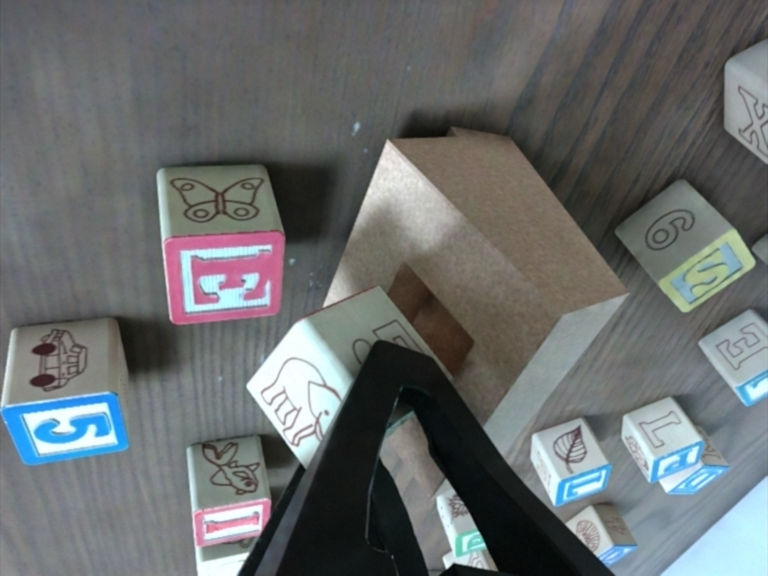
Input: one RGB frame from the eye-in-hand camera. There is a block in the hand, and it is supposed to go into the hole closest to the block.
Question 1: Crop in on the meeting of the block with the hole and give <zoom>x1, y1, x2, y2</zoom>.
<zoom>230, 190, 540, 500</zoom>
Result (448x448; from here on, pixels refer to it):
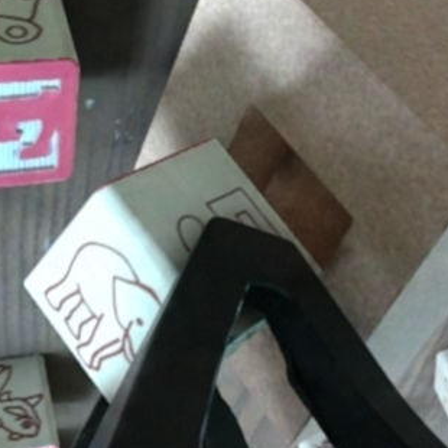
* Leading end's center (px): (225, 247)
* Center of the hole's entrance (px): (268, 216)
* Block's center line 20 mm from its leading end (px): (153, 289)
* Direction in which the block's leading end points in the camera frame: [0.58, -0.26, 0.77]
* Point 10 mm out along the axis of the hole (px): (227, 228)
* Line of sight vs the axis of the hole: 50 degrees
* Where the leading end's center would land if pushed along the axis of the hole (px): (272, 232)
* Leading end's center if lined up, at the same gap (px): (221, 230)

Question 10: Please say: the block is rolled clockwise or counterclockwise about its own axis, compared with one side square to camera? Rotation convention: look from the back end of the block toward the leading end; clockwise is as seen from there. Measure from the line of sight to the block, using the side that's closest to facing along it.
Counterclockwise

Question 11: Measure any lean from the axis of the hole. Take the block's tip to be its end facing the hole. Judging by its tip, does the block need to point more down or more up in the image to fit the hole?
down

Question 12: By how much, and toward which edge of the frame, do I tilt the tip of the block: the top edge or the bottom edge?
9° toward the bottom edge

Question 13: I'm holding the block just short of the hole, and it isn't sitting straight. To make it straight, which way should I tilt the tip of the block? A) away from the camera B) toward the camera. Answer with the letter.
B

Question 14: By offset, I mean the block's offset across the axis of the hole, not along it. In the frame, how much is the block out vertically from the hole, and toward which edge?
3 mm, toward the bottom edge

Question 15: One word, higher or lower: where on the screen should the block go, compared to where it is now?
higher

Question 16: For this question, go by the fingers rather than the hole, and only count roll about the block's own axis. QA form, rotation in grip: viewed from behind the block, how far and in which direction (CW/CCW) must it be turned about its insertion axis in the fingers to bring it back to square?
7° CCW

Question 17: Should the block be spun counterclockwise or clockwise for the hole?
Counterclockwise

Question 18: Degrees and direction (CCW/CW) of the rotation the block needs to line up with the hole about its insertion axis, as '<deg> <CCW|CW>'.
12 CCW
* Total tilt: 15 degrees
